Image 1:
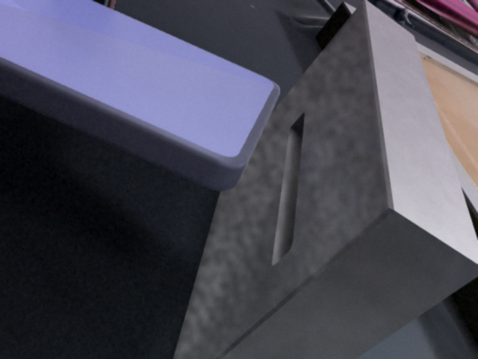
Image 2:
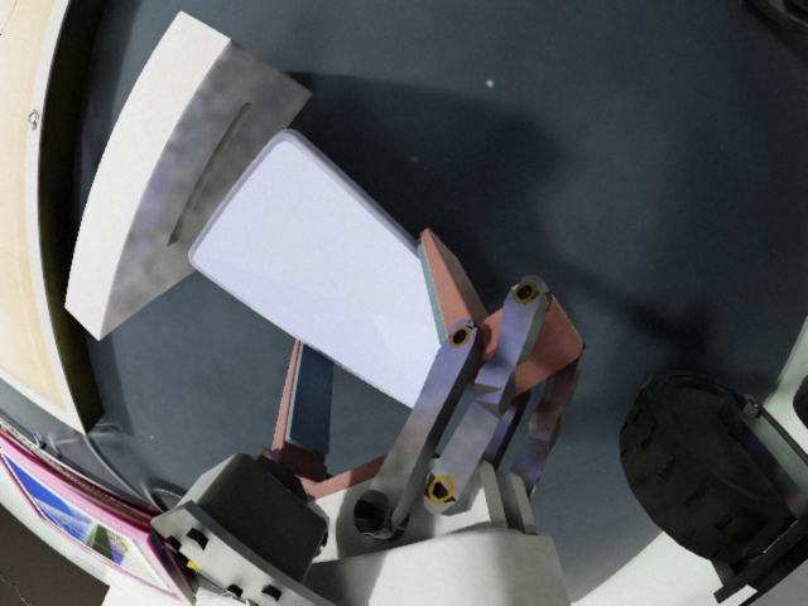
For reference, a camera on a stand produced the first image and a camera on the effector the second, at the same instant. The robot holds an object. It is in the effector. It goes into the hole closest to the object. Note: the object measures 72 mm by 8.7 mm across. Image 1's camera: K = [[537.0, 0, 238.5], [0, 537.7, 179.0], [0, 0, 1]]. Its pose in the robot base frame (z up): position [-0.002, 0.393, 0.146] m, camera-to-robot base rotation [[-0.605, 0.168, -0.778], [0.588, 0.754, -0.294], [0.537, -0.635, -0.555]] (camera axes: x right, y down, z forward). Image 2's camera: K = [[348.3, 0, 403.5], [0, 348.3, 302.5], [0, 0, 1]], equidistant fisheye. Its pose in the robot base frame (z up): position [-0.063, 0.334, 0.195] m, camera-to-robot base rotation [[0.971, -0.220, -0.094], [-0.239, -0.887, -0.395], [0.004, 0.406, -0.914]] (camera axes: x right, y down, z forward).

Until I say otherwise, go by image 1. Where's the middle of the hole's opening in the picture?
[290, 176]

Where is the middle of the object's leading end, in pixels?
[262, 131]

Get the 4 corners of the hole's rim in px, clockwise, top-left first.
[305, 110], [292, 248], [271, 268], [289, 128]

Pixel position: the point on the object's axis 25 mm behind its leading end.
[184, 96]

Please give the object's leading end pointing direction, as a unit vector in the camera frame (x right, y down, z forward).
[0.91, 0.41, -0.01]

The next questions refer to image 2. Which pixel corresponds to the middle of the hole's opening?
[204, 177]

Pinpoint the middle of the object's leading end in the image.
[227, 195]

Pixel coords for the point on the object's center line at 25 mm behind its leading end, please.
[275, 234]

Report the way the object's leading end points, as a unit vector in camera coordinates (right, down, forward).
[-0.66, -0.55, -0.51]

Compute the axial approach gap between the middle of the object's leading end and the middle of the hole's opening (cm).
1.75

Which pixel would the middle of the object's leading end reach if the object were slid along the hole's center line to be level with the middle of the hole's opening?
[196, 170]

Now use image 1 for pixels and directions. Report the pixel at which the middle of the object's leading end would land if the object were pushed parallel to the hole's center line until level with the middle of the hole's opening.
[311, 162]

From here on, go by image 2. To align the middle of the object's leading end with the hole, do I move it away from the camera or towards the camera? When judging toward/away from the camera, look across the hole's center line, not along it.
Away

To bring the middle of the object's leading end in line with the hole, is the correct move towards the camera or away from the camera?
Away

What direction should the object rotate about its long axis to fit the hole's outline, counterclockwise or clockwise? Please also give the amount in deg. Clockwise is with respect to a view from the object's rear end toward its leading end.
7° clockwise

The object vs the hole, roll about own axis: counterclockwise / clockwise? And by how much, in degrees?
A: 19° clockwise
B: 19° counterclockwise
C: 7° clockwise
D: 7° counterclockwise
D

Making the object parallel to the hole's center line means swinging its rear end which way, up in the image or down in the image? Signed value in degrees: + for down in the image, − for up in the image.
-1

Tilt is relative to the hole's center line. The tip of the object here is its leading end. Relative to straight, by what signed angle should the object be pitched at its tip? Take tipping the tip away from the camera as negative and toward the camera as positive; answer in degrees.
-15°

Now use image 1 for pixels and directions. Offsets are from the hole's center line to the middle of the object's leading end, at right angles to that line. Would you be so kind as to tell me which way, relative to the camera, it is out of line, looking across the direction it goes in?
Toward the camera

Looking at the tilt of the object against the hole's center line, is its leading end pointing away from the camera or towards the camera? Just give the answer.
Towards

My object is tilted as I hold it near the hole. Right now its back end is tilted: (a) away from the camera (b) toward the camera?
a

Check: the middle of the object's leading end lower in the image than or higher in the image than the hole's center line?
Higher

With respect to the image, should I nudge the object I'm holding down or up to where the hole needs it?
down
